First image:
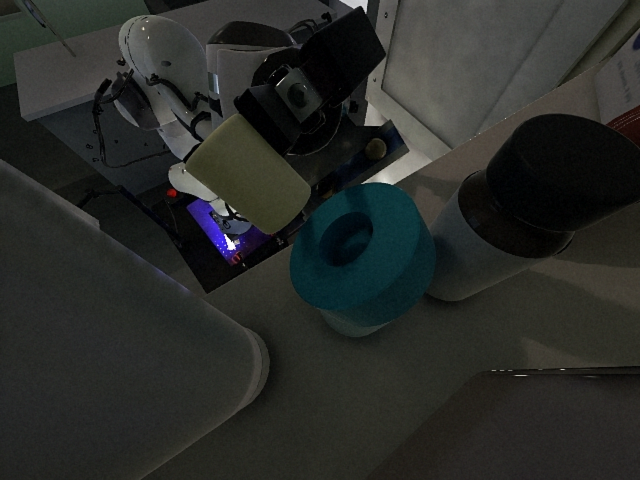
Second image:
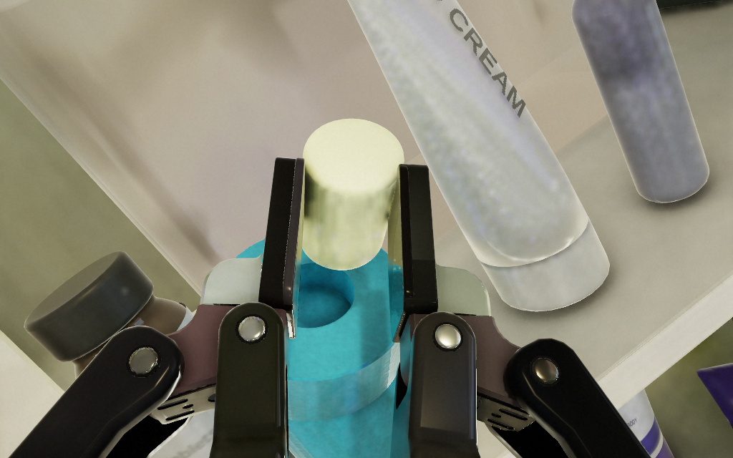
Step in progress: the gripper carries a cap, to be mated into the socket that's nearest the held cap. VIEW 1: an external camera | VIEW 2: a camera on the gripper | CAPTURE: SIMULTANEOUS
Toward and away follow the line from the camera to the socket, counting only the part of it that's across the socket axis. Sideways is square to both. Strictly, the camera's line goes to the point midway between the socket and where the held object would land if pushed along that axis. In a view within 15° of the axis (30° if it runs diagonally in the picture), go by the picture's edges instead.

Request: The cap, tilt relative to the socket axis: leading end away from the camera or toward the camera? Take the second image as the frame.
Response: Away
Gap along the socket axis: 26.8 mm
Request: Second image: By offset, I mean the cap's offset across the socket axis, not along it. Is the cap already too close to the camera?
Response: Yes
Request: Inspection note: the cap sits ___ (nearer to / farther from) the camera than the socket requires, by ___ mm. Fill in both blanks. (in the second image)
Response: Nearer to, 1.3 mm
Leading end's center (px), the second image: (341, 235)
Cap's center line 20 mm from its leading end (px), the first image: (248, 171)
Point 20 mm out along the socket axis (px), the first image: (318, 211)
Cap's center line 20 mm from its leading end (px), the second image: (346, 192)
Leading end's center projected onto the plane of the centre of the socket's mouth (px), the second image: (341, 295)
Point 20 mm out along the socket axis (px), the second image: (310, 249)
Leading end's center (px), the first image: (288, 210)
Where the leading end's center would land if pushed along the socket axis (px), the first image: (326, 245)
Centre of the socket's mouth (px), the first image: (344, 237)
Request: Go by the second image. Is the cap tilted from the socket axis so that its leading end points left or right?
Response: Left
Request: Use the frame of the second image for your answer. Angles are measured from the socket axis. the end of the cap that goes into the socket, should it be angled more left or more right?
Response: right
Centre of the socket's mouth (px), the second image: (312, 293)
